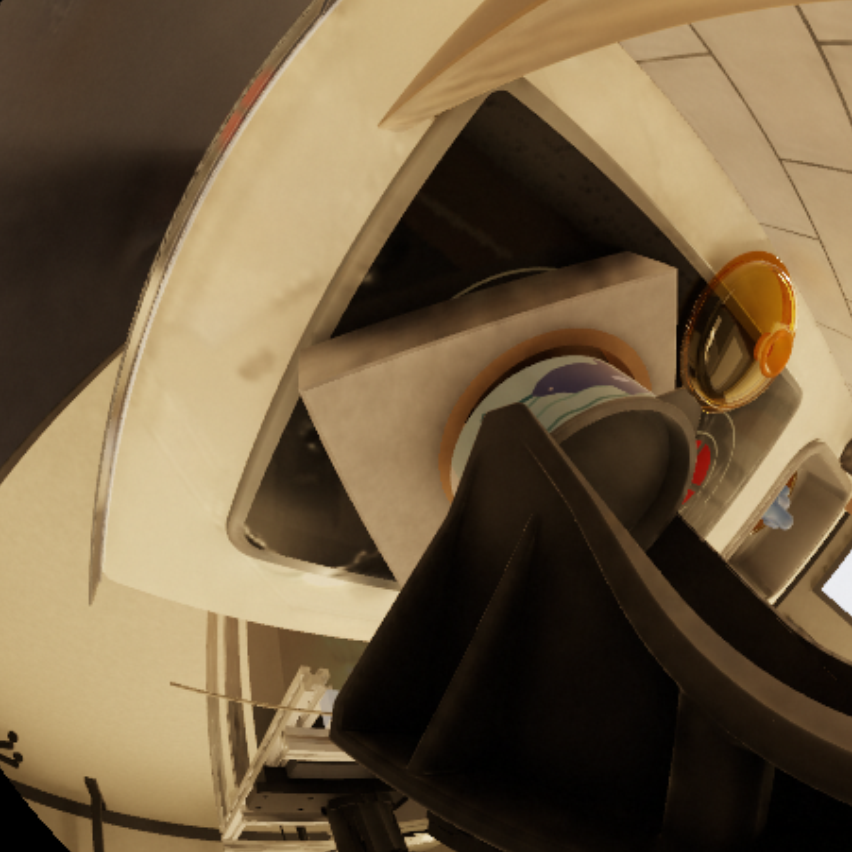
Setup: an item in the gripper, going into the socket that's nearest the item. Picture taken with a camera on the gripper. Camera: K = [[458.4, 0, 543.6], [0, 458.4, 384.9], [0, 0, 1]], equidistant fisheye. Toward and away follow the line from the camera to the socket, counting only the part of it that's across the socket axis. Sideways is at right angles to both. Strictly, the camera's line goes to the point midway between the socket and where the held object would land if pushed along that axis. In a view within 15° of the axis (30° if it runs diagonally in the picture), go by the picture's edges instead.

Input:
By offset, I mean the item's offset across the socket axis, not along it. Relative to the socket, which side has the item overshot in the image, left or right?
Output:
Left
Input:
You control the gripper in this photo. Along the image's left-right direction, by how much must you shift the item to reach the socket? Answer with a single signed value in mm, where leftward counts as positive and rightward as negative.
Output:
-3 mm
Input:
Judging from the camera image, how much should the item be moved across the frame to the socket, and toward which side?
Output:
3 mm toward the right
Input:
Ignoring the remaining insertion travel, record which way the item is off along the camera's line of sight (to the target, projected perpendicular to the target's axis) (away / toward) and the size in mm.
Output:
Toward, 6 mm
